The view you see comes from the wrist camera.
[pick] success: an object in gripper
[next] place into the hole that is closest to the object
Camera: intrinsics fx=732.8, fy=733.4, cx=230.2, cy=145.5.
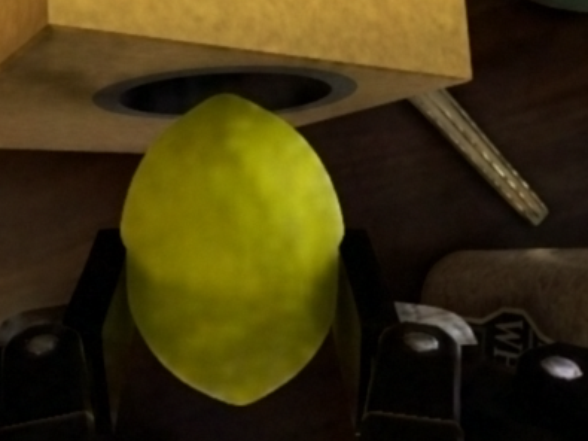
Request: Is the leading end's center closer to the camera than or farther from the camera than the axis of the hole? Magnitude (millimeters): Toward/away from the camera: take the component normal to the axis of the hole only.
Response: 15.0 mm closer

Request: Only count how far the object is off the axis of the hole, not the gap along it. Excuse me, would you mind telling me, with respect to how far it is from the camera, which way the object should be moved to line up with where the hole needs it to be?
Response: Farther from the camera

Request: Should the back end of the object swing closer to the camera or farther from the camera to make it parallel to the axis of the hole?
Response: closer

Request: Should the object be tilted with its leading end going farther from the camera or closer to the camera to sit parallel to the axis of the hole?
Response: farther
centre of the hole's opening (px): (224, 97)
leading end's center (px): (224, 93)
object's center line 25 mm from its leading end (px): (229, 213)
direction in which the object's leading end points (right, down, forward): [-0.05, -1.00, 0.00]
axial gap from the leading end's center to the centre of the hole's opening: 2.3 mm
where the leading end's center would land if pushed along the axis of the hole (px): (223, 82)
